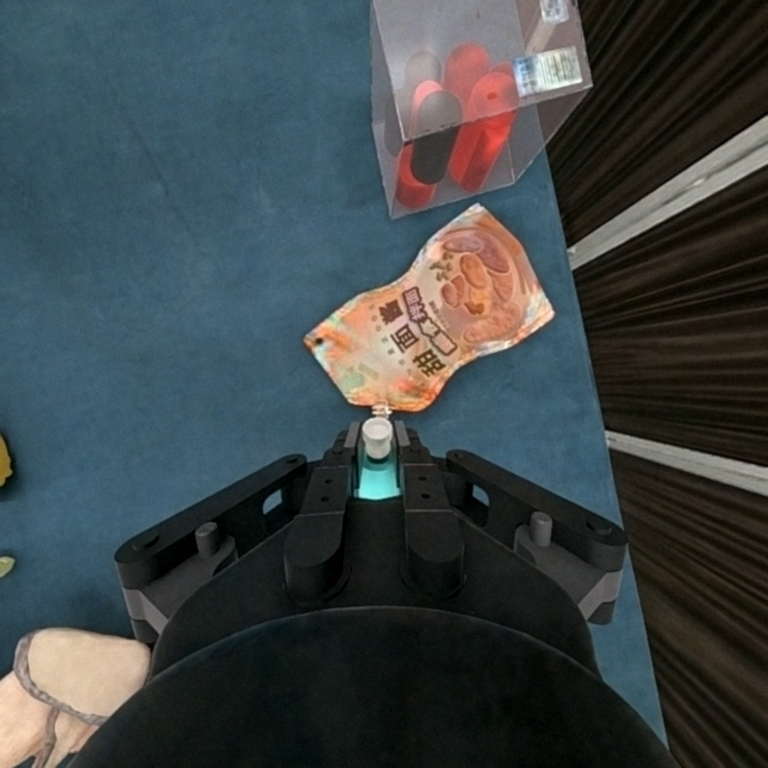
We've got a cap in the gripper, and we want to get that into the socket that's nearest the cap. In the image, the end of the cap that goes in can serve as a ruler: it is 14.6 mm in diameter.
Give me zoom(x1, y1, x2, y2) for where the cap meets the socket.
zoom(340, 400, 440, 500)
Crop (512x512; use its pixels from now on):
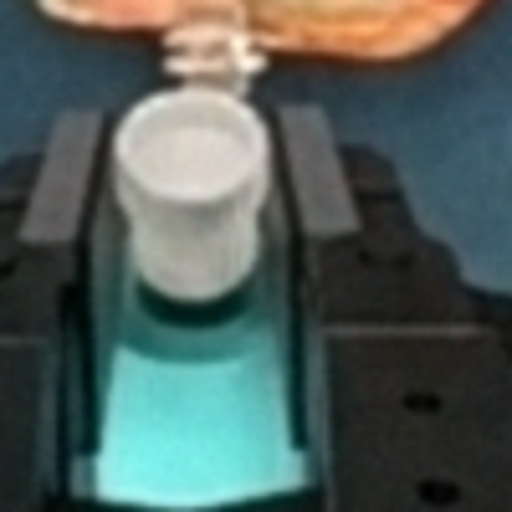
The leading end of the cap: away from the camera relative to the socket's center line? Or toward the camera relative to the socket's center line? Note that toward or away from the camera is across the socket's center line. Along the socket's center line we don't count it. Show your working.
Leading end at (194, 250), socket at (195, 287)
Gap along the axis ≈ 8.3 mm
Pushed straight in, it lands at (196, 304)
Its miss has a component of 17.1 px toward the camera
Scale that way ≈ 5.46 px/mm
Offset = 17.1 / 5.46 = 3.1 mm
=> Toward
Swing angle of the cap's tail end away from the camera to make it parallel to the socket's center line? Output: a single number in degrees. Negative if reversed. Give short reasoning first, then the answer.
Leading end at (194, 250)
10 mm back along its center line: (192, 196)
If it were straight, that would be at (193, 182)
The difference has a component of 12.1 px toward the camera
At about 5.21 px/mm, that's 12.1 / 5.21 = 2.3 mm
Its tail end leans asin(2.3 / 10) = 13° that way, so its leading end points away from the camera
=> 13
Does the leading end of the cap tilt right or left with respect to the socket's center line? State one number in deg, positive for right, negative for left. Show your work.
Leading end at (194, 250)
10 mm back along its center line: (192, 196)
If it were straight, that would be at (193, 182)
The difference has a component of 0.7 px left
At about 8.57 px/mm, that's 0.7 / 8.57 = 0.1 mm
Its tail end leans asin(0.1 / 10) = 1° that way, so its leading end points right
=> 1
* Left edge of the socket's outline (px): (134, 289)
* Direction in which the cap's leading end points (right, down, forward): [0.01, 0.78, 0.62]
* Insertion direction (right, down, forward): [0.01, 0.90, 0.43]
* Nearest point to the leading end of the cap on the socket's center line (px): (194, 233)
